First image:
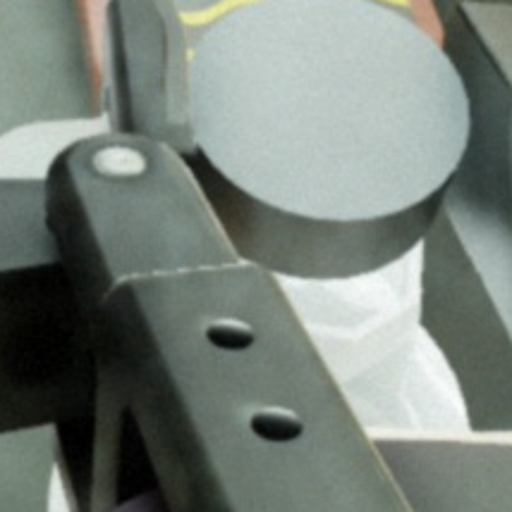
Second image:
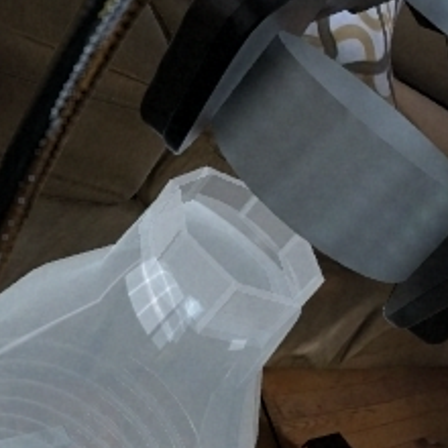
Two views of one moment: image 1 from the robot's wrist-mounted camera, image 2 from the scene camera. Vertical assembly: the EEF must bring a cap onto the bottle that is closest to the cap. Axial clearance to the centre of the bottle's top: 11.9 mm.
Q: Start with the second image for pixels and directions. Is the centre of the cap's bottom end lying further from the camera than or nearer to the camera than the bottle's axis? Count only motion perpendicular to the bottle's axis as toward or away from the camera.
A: nearer

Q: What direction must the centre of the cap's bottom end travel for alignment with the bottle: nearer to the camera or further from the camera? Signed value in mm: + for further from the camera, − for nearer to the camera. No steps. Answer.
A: 3

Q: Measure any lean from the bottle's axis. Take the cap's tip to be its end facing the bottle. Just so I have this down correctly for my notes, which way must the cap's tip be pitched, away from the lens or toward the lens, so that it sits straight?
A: Away

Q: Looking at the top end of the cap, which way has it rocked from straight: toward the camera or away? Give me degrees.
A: Away from the camera, 6°
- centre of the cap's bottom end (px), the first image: (307, 163)
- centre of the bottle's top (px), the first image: (320, 251)
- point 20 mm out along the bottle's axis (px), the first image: (347, 137)
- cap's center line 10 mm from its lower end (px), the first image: (322, 110)
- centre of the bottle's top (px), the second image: (249, 232)
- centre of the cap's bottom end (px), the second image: (315, 191)
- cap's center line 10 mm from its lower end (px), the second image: (370, 126)
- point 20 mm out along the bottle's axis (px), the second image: (345, 119)
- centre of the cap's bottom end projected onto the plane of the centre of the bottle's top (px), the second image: (258, 256)
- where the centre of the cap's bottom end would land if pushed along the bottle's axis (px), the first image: (293, 228)

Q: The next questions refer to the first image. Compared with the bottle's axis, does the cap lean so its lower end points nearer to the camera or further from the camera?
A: further

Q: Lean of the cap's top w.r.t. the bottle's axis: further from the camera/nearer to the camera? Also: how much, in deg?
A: nearer, 6 degrees
